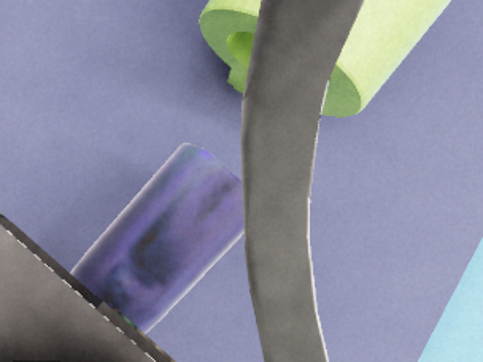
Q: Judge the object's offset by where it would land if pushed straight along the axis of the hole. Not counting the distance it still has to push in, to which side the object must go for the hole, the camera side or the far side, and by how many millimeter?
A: To the far side, 4.7 mm.
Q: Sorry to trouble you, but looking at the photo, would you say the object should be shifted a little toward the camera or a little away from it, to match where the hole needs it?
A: away
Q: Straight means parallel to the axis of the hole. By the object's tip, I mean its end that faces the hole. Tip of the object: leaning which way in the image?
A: Right
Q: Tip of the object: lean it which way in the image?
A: Left
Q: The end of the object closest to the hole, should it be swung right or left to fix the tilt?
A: It should be swung left.
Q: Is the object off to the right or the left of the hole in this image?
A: The right
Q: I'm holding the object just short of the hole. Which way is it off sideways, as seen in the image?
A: Right.
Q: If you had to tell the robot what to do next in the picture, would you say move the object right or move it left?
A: I'd say move it left.
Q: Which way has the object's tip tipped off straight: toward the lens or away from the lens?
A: Away from the lens, by 7°.
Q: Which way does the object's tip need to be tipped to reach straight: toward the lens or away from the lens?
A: Toward the lens, by 7°.
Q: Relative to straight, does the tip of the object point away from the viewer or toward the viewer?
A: away
